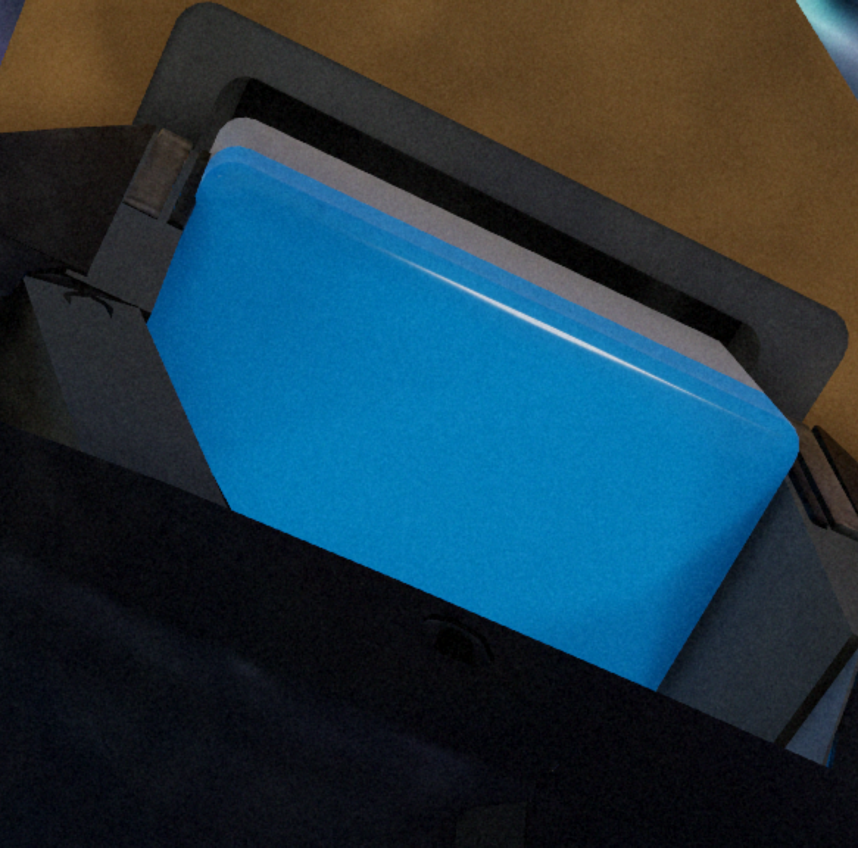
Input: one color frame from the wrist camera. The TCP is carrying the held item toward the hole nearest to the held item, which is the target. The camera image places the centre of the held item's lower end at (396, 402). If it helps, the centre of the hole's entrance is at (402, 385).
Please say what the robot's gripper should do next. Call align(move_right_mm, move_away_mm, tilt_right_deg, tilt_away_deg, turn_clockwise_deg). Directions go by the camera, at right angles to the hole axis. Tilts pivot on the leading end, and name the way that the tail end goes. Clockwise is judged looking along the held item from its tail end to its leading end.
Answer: align(-0.1, 0.3, -9, 5, 0)
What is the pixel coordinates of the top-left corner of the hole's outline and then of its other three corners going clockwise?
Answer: (231, 66), (772, 337), (560, 679), (70, 429)
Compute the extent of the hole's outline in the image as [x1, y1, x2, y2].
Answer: [70, 66, 772, 679]
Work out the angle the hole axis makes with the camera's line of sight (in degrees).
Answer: 20 deg
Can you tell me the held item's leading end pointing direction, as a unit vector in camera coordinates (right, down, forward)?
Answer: [0.04, -0.30, 0.95]
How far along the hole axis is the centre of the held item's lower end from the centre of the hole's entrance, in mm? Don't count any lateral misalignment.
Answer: 6 mm
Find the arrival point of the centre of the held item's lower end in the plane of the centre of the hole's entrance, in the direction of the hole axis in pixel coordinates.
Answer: (404, 383)
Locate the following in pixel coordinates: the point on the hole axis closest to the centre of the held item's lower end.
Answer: (395, 404)
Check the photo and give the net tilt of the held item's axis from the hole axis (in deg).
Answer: 10 deg
